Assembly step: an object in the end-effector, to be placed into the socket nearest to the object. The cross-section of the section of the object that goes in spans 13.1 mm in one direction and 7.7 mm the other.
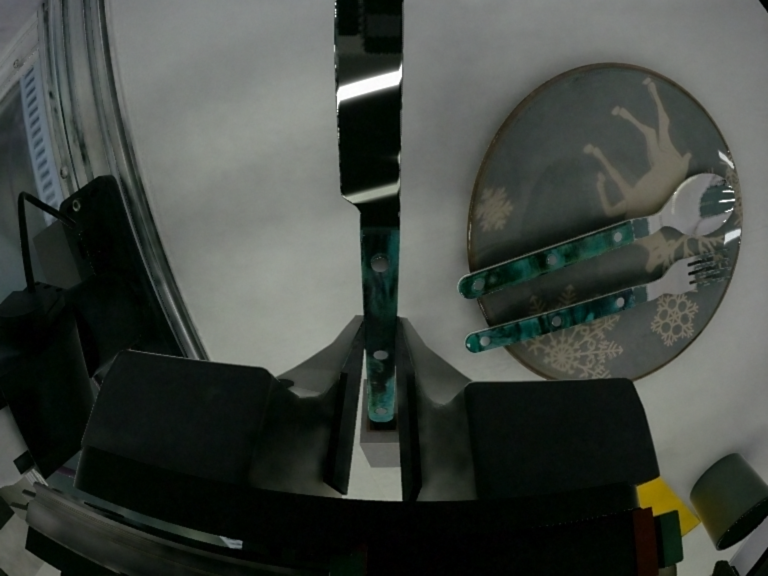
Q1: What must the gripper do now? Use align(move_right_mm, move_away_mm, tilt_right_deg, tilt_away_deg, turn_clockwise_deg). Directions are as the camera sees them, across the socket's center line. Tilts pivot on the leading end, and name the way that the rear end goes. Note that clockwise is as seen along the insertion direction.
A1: align(0.1, -1.2, -7, -2, 1)
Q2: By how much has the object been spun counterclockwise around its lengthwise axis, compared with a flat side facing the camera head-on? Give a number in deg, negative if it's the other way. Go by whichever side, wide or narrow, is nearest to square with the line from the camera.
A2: -1
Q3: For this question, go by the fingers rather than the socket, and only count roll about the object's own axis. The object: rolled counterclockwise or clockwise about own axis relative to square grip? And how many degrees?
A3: counterclockwise, 2°
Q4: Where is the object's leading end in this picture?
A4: (381, 416)
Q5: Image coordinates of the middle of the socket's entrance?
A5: (383, 422)
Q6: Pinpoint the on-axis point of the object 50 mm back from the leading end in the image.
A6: (380, 361)
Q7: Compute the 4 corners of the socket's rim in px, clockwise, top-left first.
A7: (370, 415), (396, 414), (396, 430), (369, 430)
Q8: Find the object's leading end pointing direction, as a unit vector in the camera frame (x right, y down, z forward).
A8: [0.00, 0.75, 0.66]
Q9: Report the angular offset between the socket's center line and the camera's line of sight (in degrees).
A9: 25°
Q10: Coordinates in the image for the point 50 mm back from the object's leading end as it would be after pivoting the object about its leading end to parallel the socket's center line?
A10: (367, 367)
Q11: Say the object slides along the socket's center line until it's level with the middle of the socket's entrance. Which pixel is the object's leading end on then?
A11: (382, 420)
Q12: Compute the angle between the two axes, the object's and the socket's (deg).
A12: 8°
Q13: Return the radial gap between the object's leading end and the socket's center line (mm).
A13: 1.2 mm
